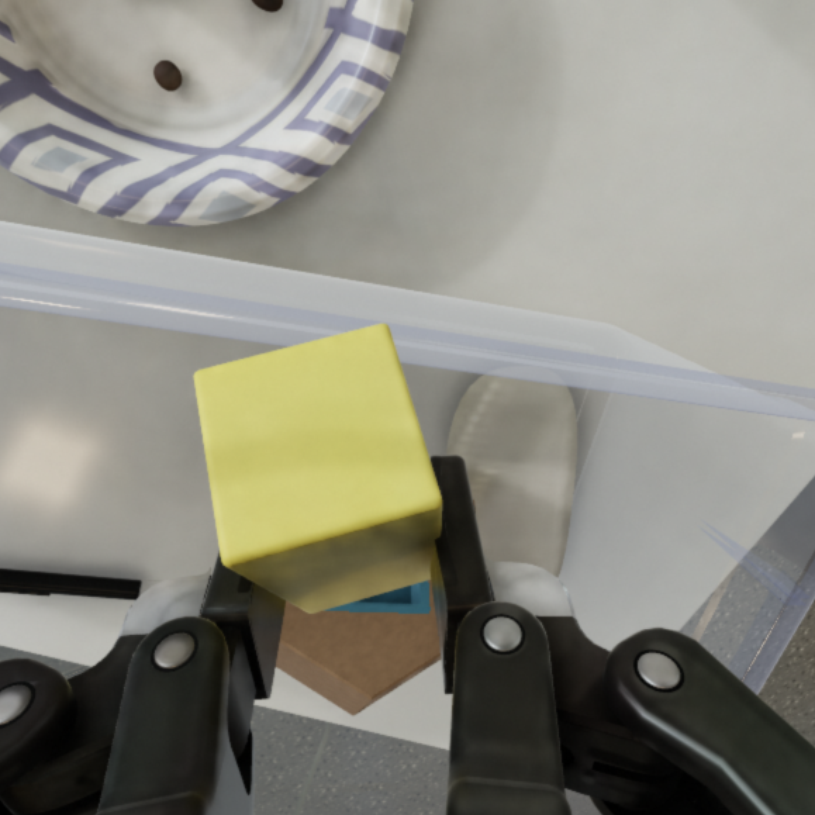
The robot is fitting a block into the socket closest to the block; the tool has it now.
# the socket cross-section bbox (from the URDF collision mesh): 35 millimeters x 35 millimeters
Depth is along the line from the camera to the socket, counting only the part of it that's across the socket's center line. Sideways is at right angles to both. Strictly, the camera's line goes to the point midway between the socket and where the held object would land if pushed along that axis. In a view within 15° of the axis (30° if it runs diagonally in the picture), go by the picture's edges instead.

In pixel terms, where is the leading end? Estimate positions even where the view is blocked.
(359, 531)
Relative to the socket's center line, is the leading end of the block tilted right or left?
right
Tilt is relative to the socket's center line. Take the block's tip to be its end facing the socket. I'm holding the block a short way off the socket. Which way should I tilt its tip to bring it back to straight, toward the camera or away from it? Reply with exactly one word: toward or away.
toward
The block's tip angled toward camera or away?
away
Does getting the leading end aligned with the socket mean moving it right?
yes
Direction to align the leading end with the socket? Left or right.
right
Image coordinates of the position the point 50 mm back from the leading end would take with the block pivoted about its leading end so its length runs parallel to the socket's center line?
(412, 411)
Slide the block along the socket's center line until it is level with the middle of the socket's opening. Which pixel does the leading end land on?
(318, 622)
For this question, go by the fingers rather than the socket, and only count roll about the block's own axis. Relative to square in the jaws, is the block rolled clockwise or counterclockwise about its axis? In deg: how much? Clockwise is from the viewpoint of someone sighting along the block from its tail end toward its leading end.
counterclockwise, 13 degrees
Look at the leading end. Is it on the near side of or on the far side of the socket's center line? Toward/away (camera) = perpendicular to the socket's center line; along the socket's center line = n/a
near side
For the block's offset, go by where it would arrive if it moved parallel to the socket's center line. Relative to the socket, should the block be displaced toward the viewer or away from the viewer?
Away from the viewer
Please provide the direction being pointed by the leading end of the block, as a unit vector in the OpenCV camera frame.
[0.04, 0.40, 0.92]
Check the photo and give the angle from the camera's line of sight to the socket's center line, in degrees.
23 degrees
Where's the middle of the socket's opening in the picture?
(370, 553)
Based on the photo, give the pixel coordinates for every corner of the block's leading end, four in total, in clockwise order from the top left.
(283, 488), (404, 455), (440, 577), (308, 615)
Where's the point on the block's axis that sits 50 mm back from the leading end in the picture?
(322, 457)
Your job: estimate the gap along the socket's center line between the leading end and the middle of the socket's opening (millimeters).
77.6 mm
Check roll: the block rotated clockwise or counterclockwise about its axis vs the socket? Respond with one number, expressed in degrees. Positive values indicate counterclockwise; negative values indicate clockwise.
14
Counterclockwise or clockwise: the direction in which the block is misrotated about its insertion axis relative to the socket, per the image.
counterclockwise
